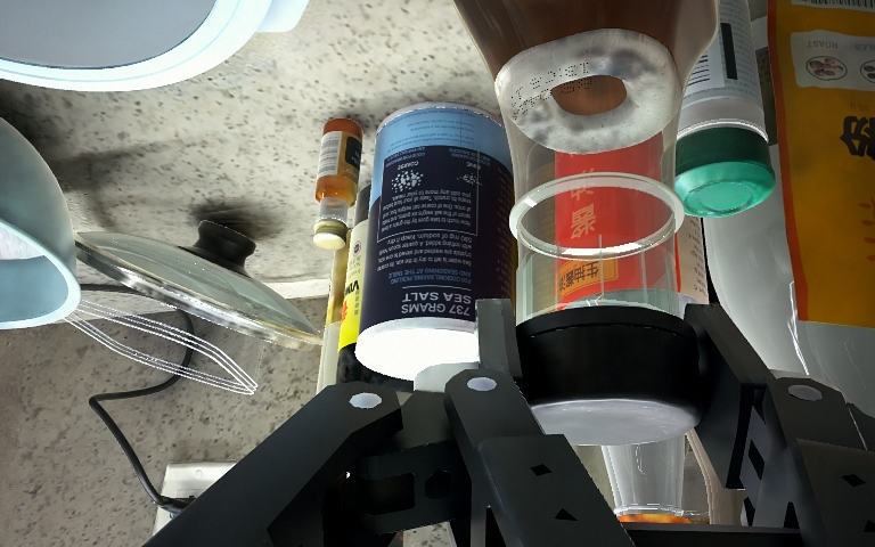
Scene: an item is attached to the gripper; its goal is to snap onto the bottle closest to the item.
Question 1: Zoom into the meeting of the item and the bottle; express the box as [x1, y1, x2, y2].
[450, 200, 780, 530]
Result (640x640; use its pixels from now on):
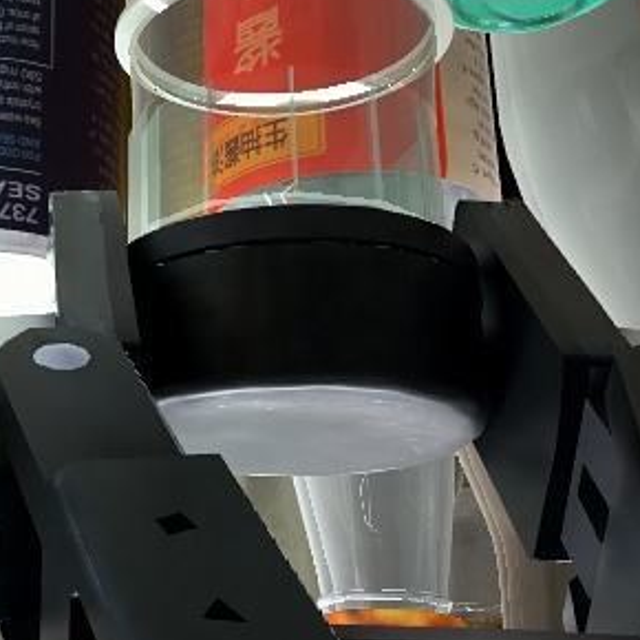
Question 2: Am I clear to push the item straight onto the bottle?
Yes. It's lined up and straight, so push it straight on.
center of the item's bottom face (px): (287, 272)
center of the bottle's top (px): (285, 254)
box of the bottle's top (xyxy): [129, 191, 447, 307]
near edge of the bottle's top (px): (283, 191)
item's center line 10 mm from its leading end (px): (292, 360)
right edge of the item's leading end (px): (477, 265)
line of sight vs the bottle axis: 69°
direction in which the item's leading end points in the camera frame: [0.04, -0.90, 0.44]
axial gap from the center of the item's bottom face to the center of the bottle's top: 2 mm
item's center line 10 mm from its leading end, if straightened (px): (290, 361)
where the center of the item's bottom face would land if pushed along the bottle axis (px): (286, 254)
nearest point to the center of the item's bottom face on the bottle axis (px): (286, 273)
